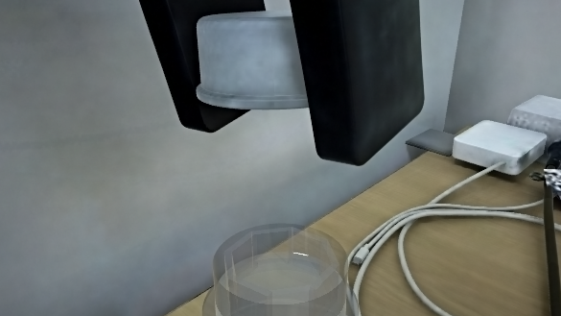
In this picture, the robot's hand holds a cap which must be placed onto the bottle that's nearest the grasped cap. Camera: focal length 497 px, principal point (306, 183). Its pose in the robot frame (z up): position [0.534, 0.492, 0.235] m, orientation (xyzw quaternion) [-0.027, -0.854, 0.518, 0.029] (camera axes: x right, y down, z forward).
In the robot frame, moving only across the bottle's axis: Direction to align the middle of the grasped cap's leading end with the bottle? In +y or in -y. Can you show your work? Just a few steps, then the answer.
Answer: Move right ≈ -0.8 mm, along [-1.00, 0.03, 0.00]
Move away from the camera ≈ -4.5 mm, along [-0.03, -1.00, 0.00]
y: -0.8 × 0.03 + -4.5 × -1.0 = 4.5 mm
Answer: +y
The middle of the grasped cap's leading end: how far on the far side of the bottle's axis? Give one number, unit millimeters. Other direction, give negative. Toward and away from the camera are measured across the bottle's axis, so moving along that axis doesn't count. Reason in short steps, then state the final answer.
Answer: Leading end at (285, 90), bottle at (280, 257)
Gap along the axis ≈ 30.7 mm
Pushed straight on, it lands at (284, 244)
Its miss has a component of 13.8 px away from the camera
Scale that way ≈ 3.05 px/mm
Offset = 13.8 / 3.05 = 4.5 mm
Answer: 4.5
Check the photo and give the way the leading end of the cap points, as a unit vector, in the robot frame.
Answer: [-0.05, 0.11, -0.99]
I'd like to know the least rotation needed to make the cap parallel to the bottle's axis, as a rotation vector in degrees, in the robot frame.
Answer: [-6, -3, 0]
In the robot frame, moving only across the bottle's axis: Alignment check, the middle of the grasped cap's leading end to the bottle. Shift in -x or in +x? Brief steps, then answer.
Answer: Move right ≈ -0.8 mm, along [-1.00, 0.03, 0.00]
Move away from the camera ≈ -4.5 mm, along [-0.03, -1.00, 0.00]
x: -0.8 × -1.0 + -4.5 × -0.03 = 0.9 mm
Answer: +x
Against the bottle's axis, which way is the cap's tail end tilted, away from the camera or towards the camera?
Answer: Away
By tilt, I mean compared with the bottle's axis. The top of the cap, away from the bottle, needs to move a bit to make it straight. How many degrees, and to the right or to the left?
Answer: 3° to the right
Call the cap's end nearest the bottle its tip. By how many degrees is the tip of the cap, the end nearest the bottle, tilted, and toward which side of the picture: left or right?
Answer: 3° to the right
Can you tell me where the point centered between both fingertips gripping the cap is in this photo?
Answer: (297, 122)
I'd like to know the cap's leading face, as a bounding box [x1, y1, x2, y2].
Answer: [197, 76, 372, 110]
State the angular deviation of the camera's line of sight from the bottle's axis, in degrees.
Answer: 54
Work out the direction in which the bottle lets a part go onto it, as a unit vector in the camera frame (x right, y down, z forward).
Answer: [-0.02, 0.89, 0.46]
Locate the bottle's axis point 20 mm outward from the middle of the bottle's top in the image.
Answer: (280, 160)
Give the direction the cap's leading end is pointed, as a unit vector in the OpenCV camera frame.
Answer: [0.04, 0.93, 0.36]
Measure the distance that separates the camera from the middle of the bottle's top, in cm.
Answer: 9.4 cm
